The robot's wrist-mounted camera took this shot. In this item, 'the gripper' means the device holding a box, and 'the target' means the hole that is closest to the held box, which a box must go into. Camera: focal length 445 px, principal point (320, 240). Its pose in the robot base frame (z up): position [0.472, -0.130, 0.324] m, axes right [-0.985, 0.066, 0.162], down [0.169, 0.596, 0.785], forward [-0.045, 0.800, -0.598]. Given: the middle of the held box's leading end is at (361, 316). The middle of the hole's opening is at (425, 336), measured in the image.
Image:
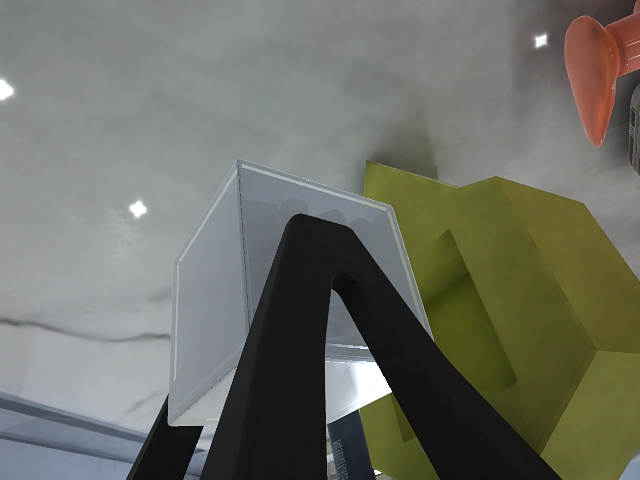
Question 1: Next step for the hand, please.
Tilt the box's tail end 5° away from the viewer, pivoting on its leading end. Turn it 4° anticlockwise, as seen from its tail end. Move the box 0.40 cm toward the bottom of the picture. Then push it straight in.

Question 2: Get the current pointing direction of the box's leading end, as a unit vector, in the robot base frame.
[-0.81, 0.58, -0.02]

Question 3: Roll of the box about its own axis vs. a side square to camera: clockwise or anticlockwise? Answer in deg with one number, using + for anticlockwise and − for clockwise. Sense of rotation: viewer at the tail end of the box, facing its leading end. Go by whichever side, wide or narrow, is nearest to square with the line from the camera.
30

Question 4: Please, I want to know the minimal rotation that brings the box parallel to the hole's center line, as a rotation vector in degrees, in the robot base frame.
[1, 1, 5]
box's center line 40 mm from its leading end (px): (216, 297)
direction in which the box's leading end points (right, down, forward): [0.84, 0.19, 0.51]
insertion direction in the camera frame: [0.88, 0.15, 0.44]
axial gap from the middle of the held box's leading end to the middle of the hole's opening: 2.20 cm
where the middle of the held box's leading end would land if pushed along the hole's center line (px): (426, 322)
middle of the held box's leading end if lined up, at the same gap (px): (360, 331)
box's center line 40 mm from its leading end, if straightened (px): (210, 302)
